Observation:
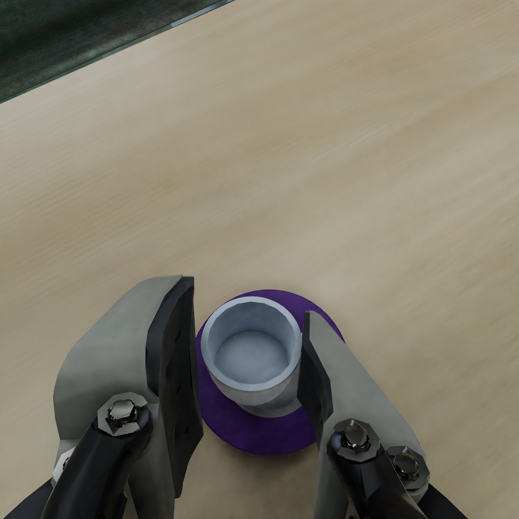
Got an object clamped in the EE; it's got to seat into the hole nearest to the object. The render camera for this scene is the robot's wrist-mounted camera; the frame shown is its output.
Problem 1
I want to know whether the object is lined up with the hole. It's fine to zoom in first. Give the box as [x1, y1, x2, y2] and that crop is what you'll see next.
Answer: [140, 270, 370, 500]
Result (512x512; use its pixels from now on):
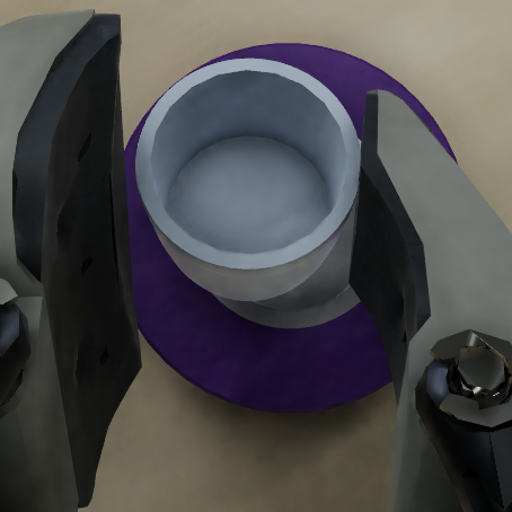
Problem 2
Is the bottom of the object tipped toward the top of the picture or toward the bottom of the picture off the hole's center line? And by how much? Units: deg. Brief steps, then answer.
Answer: Bottom at (249, 218)
20 mm back along its center line: (248, 165)
If it were straight, that would be at (248, 200)
The difference has a component of 35.6 px toward the top of the picture
At about 7.74 px/mm, that's 35.6 / 7.74 = 4.6 mm
Its top leans asin(4.6 / 20) = 13° that way, so its bottom points toward the bottom of the picture
Answer: 13° down
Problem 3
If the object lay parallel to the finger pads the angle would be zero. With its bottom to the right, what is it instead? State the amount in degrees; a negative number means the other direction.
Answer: 0
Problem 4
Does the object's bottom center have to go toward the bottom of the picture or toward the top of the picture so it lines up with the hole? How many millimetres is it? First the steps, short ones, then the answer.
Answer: Bottom at (249, 218), hole at (289, 216)
Gap along the axis ≈ 11.3 mm
Pushed straight in, it lands at (249, 226)
Its miss has a component of 10.5 px toward the bottom of the picture
Scale that way ≈ 6.42 px/mm
Offset = 10.5 / 6.42 = 1.6 mm
Answer: 1.6 mm up
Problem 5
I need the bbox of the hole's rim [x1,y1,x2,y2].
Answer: [200, 128, 378, 309]
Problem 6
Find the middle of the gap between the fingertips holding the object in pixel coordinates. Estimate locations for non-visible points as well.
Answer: (251, 100)
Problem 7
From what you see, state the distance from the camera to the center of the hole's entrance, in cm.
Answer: 16.4 cm
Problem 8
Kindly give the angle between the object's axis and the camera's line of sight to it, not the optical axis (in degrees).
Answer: 20
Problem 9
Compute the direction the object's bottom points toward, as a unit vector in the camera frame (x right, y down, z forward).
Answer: [-0.01, 0.55, 0.83]
